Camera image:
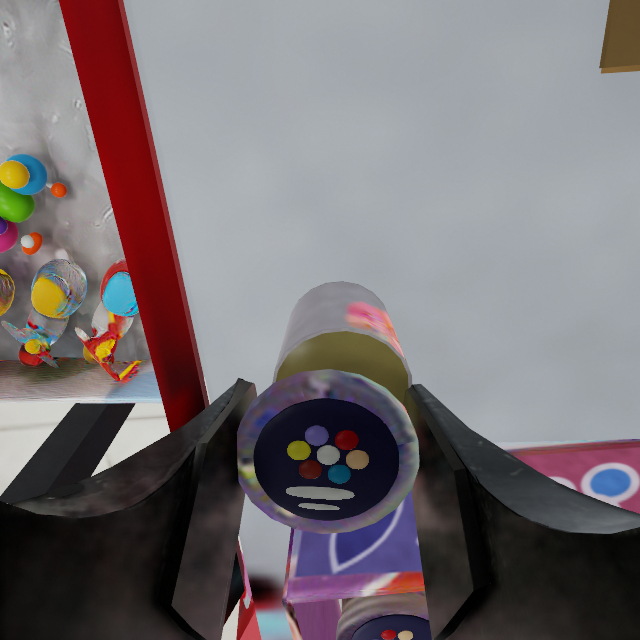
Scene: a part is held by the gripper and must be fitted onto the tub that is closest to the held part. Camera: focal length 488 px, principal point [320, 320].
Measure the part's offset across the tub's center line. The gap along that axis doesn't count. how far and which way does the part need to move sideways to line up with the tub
4.8 mm right
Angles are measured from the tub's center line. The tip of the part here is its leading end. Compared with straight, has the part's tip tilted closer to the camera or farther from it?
Farther from the camera.
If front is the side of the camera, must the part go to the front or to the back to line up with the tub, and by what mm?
To the front, 1.8 mm.
